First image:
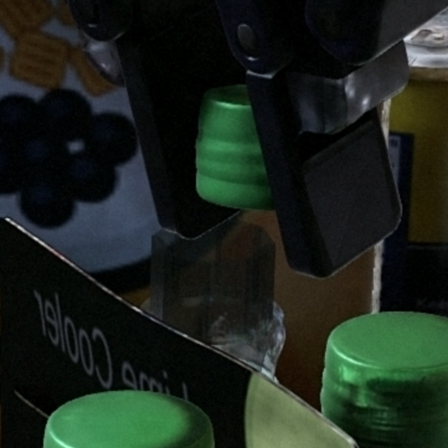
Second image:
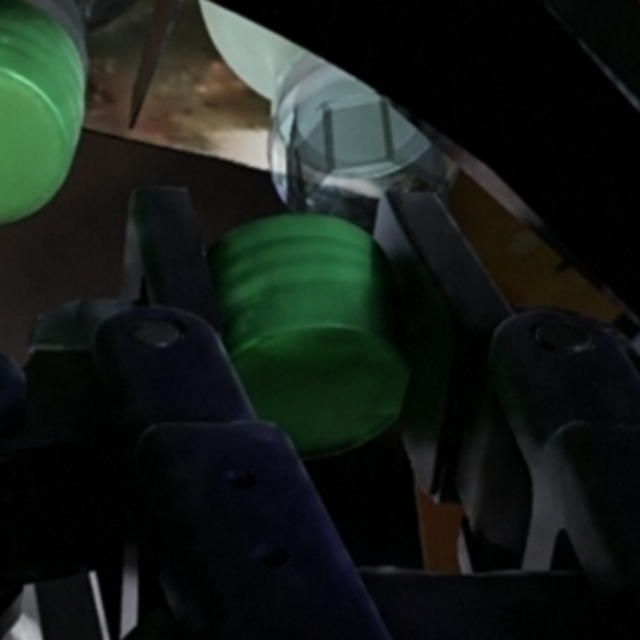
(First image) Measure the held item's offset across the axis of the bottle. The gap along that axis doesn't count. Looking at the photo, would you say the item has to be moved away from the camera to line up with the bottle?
Yes

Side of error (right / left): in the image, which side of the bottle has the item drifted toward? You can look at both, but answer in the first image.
Right

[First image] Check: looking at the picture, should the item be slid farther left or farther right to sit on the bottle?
Farther left

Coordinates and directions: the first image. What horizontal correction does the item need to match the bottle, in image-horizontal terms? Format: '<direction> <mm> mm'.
left 9.7 mm

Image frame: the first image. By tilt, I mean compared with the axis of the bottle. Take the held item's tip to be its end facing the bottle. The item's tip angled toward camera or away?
toward

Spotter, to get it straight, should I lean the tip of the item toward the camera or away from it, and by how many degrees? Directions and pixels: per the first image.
Away from the camera, 11°
